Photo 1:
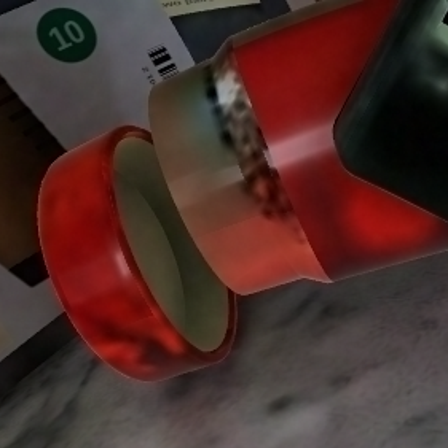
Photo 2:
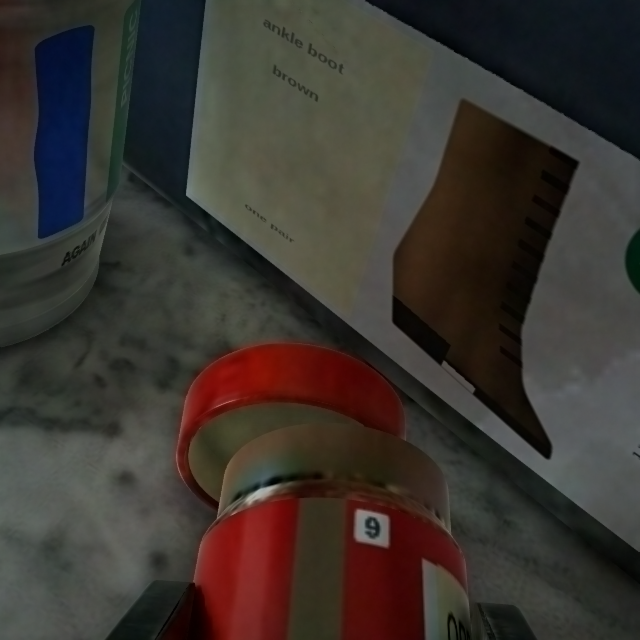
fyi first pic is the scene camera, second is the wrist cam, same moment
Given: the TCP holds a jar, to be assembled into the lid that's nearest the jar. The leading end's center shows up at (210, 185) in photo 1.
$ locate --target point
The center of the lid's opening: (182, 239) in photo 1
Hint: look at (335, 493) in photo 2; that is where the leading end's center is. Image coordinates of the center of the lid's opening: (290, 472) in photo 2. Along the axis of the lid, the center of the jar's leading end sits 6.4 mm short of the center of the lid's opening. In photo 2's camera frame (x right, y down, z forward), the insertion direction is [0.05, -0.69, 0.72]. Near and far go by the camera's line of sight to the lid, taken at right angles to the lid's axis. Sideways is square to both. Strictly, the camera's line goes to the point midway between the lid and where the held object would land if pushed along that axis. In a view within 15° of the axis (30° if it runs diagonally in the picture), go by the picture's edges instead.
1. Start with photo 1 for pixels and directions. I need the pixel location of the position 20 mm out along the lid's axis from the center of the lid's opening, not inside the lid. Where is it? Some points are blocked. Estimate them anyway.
(292, 198)
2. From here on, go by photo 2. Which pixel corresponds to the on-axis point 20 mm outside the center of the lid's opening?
(281, 569)
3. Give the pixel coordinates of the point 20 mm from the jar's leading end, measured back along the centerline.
(329, 599)
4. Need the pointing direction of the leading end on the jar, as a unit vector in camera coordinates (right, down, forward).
[0.06, -0.69, 0.72]
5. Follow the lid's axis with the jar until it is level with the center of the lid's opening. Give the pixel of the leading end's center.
(336, 464)
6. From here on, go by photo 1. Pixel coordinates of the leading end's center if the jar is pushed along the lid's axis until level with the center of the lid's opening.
(178, 199)
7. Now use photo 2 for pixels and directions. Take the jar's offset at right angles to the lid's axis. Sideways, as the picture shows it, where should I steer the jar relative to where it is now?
Further left
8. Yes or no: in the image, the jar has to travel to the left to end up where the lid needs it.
Yes
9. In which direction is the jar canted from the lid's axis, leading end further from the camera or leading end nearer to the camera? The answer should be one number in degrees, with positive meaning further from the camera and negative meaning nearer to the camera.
-0.5
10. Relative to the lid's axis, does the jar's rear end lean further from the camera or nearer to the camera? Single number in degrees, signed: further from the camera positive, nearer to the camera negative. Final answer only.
0.5
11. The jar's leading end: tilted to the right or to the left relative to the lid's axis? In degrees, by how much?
Right, 0.8°
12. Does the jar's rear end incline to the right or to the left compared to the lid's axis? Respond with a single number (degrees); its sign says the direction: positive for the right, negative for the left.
-0.8
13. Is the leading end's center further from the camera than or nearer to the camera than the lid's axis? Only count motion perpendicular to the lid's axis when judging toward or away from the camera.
Nearer
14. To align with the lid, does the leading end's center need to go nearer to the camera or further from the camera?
Further
